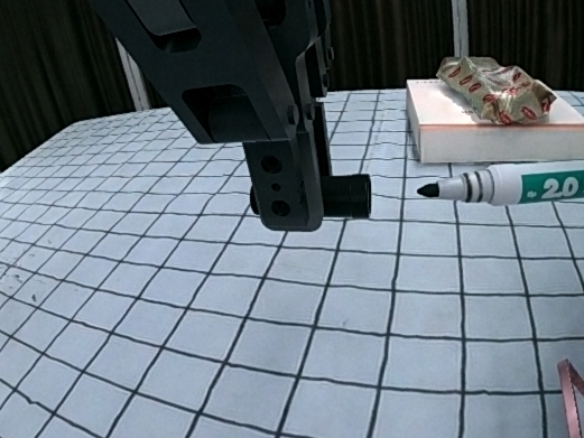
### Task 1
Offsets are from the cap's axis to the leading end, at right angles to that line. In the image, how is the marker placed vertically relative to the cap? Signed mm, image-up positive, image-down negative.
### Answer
+1.5 mm
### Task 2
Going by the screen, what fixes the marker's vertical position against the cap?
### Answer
Bring it lower
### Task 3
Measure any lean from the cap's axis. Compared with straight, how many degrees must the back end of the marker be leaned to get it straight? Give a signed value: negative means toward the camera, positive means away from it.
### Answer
-11°
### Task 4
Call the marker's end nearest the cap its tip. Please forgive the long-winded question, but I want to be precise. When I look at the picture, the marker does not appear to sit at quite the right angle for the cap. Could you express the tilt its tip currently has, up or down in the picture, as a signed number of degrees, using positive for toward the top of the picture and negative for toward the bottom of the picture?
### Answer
-3°
